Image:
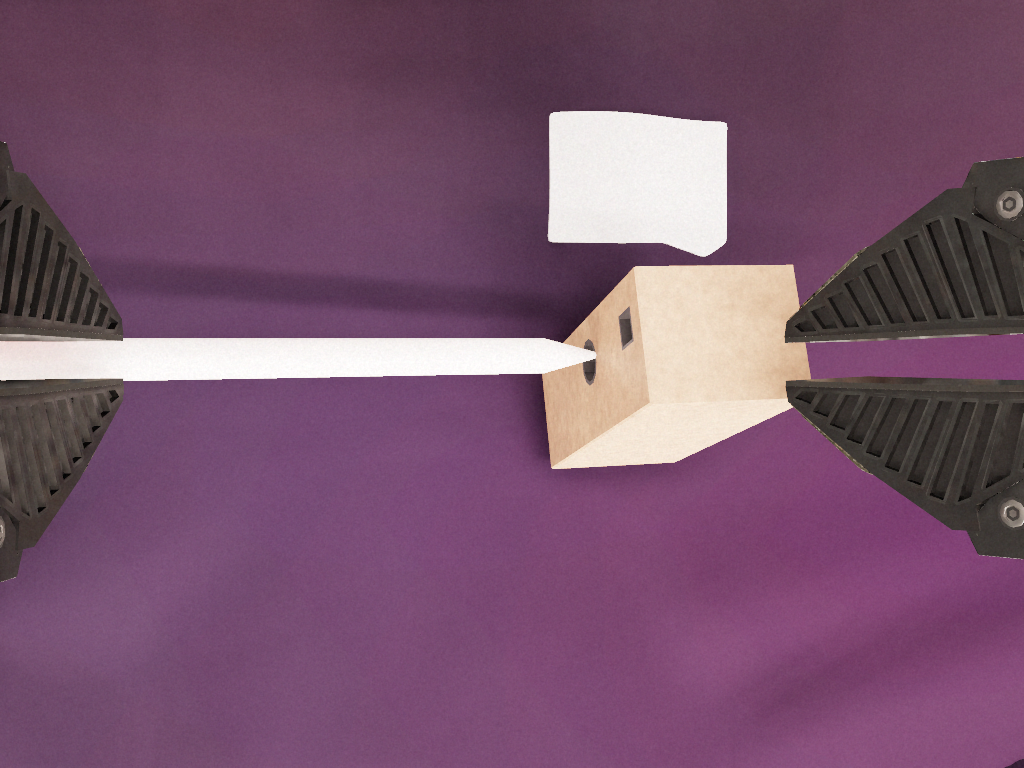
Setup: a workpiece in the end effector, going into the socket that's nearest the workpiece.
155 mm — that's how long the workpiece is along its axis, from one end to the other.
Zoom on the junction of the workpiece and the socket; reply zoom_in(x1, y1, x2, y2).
zoom_in(490, 290, 630, 430)
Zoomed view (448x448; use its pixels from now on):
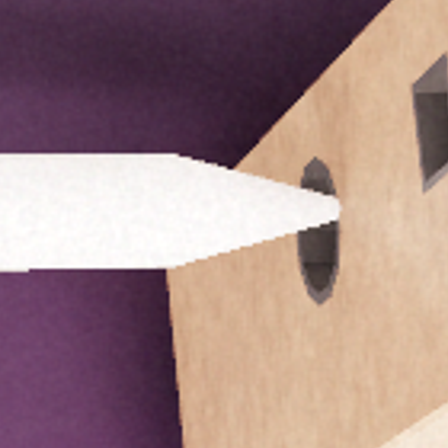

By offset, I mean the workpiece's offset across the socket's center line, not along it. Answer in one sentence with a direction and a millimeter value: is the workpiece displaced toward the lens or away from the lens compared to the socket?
It is displaced 6.5 mm toward the lens.

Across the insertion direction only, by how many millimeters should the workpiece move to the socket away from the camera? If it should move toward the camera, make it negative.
+6.5 mm

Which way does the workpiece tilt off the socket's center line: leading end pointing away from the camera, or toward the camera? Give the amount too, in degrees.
away, 14°

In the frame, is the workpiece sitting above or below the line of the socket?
Above

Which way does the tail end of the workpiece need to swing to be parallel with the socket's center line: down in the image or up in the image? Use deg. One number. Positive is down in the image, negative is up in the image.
1

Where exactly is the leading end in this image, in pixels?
(338, 208)

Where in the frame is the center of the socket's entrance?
(317, 231)

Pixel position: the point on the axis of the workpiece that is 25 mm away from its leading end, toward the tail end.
(56, 211)

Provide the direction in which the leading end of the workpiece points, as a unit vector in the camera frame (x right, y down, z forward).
[0.89, -0.02, 0.46]

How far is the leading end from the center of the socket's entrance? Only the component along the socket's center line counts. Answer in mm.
0.3 mm

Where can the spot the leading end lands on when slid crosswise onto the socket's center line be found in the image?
(314, 231)

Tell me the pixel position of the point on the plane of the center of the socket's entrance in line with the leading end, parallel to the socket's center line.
(341, 208)

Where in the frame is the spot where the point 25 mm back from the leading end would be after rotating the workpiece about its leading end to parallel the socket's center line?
(28, 217)
